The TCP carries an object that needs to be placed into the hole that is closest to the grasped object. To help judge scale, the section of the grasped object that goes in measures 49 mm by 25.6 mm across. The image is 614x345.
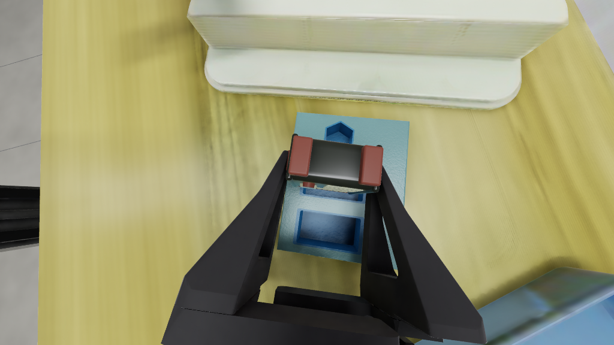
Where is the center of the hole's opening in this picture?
[333, 182]

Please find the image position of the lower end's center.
[323, 175]

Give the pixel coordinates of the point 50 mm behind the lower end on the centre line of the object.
[332, 164]

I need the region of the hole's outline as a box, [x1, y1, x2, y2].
[302, 163, 365, 201]

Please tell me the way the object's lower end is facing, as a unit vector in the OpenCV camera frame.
[-0.01, 0.14, 0.99]

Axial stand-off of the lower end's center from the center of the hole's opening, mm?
Unclear when looking along the axis: roughly 0 to 16 mm. A look from the side would help.

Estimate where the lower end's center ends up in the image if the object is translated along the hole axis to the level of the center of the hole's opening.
[323, 175]

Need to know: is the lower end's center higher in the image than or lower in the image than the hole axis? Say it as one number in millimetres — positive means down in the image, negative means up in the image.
-5.3

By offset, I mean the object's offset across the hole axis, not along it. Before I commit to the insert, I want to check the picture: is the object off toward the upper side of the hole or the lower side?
It's off toward the upper side in the picture.

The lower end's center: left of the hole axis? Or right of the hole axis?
Left

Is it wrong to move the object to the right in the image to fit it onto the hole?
No

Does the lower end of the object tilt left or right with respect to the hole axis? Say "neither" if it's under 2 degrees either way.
Left

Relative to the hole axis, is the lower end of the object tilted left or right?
Left

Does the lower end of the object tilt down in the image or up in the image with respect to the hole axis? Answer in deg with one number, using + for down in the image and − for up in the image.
-0.3

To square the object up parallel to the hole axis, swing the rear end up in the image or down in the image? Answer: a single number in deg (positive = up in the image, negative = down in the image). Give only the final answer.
+0.3

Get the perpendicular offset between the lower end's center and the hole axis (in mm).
9.9 mm
